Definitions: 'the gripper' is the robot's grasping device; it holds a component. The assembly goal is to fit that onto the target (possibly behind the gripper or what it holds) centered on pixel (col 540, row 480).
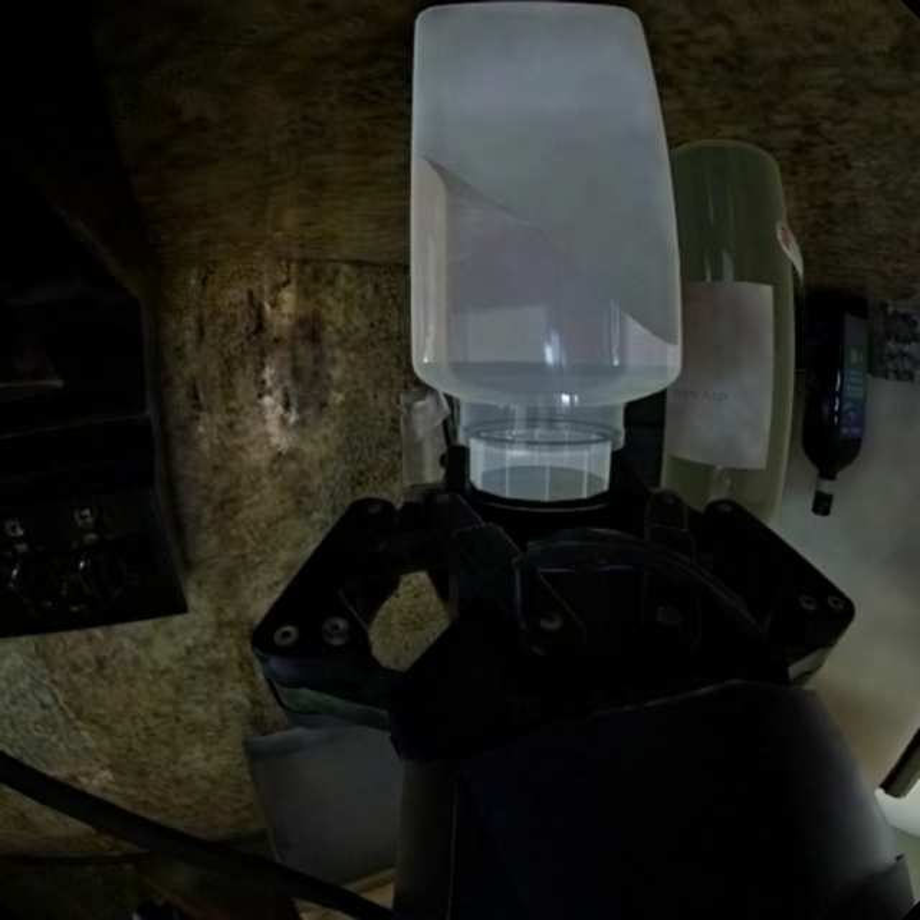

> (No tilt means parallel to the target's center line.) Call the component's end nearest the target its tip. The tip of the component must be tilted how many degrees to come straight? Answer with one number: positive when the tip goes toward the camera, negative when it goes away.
+5°
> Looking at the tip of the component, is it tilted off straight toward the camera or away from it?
Away
